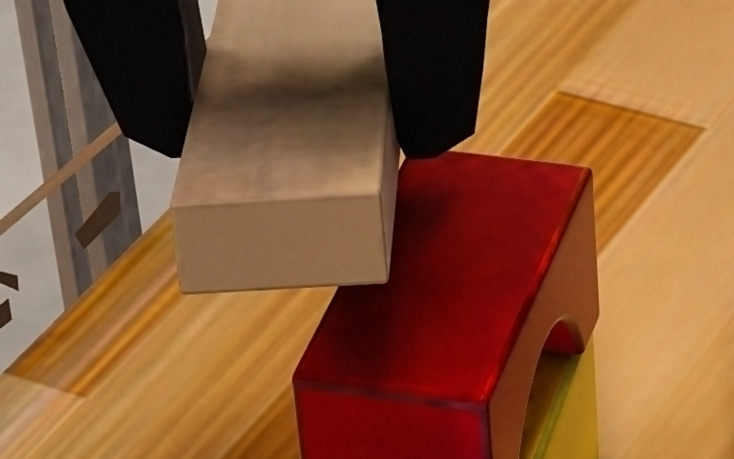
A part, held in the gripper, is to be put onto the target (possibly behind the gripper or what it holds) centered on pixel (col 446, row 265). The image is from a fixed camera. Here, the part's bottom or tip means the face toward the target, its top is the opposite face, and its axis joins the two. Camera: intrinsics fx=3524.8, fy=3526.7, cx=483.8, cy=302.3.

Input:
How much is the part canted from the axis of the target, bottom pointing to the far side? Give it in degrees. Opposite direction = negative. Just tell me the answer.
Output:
-12.2

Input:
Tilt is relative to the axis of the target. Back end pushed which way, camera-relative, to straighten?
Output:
Toward the camera.

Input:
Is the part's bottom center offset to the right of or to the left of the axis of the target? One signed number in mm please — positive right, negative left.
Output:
-20

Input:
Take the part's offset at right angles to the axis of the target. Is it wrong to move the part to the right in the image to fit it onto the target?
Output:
No

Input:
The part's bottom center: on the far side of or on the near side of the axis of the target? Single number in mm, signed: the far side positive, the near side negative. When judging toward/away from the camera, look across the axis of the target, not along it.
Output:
+13

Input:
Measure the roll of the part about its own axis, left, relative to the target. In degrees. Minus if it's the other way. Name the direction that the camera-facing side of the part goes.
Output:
-16.2

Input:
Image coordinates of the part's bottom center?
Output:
(303, 166)

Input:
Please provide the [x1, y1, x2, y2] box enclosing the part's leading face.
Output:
[179, 53, 409, 297]

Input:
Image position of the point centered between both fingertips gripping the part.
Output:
(302, 117)

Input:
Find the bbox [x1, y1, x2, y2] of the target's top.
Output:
[286, 141, 595, 403]

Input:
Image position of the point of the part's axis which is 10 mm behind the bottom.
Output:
(297, 104)

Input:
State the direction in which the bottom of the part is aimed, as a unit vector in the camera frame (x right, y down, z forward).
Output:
[0.07, 0.91, 0.42]

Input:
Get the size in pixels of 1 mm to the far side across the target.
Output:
4.0

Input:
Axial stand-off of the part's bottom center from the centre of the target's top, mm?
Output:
12 mm

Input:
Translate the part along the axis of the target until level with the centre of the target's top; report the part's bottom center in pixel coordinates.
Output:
(310, 229)
